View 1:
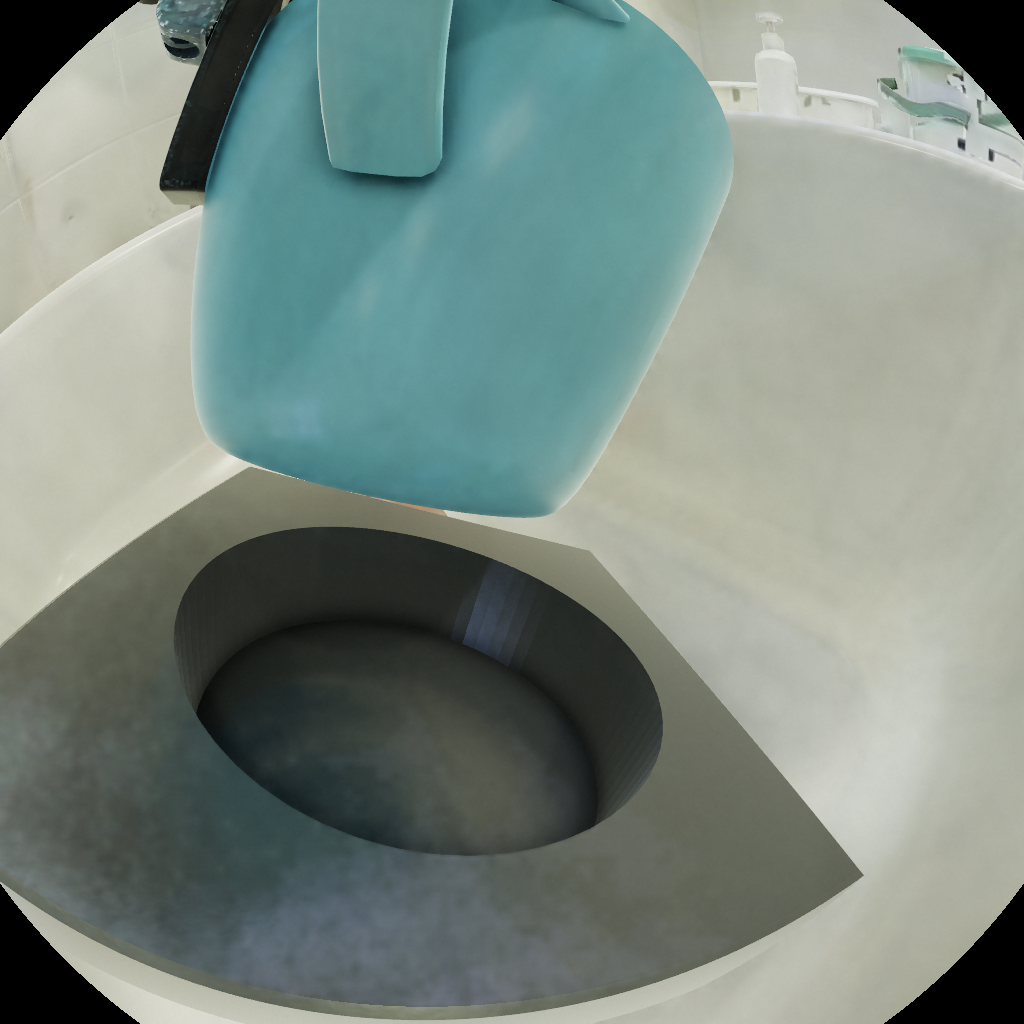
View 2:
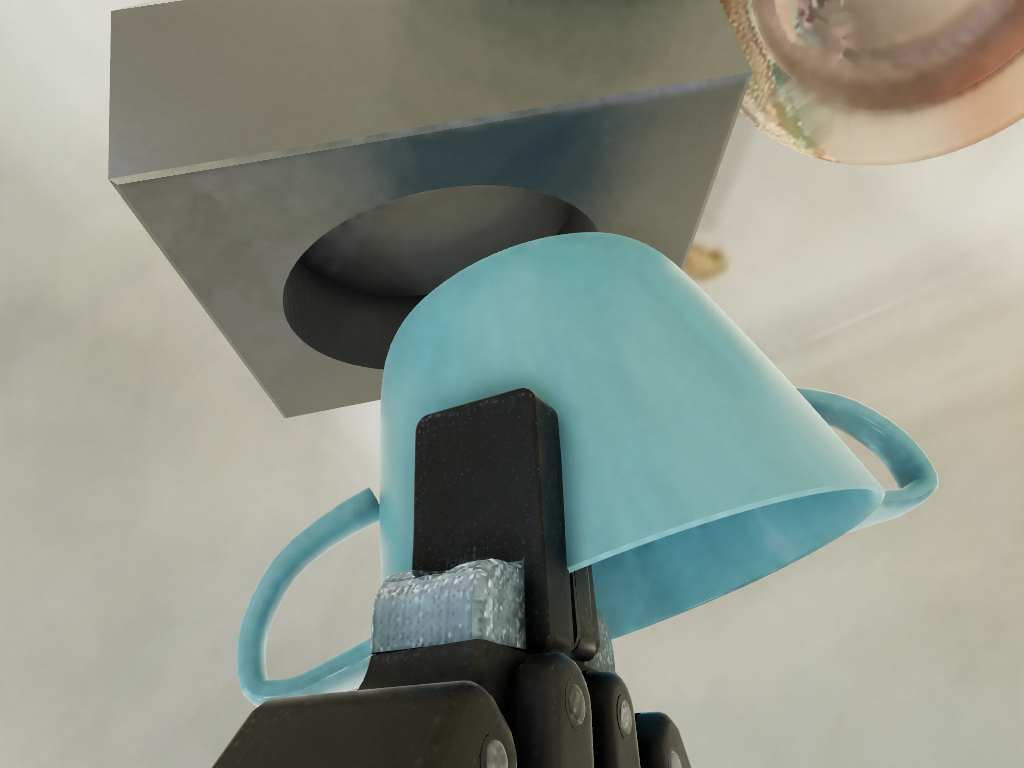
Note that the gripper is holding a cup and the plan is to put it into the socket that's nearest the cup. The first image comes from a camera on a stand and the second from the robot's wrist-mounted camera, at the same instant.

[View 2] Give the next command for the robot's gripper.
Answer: Tilt the cup's tail end 7° to the left, pivoting on its leading end. Move the cup 17 mm to the left and 13 mm further from the camera. Then guide it straight in.
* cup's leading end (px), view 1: (380, 467)
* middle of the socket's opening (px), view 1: (431, 628)
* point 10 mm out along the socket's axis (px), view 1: (445, 576)
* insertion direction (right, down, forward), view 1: [-0.30, 0.92, 0.24]
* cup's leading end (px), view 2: (527, 323)
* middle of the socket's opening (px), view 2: (449, 293)
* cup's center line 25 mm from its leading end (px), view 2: (564, 418)
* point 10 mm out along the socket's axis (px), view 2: (456, 327)
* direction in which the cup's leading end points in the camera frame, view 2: [-0.32, -0.85, 0.43]
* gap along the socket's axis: 21 mm
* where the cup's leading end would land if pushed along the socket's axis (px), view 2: (508, 250)
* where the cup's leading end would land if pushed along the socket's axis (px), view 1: (358, 568)
